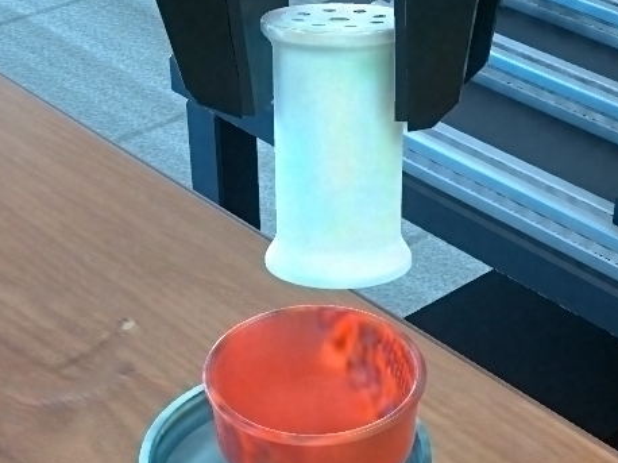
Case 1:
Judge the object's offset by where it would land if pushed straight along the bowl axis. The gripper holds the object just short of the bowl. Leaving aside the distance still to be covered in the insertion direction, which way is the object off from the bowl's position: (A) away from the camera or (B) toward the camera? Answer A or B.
A
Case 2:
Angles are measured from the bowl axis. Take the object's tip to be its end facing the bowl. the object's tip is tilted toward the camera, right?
yes
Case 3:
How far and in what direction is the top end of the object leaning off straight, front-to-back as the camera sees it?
12° away from the camera
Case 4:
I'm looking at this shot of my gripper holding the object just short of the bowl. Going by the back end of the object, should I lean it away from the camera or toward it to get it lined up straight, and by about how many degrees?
Toward the camera, 12°
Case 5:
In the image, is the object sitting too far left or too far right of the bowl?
Right
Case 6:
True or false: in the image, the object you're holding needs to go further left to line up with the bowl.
True
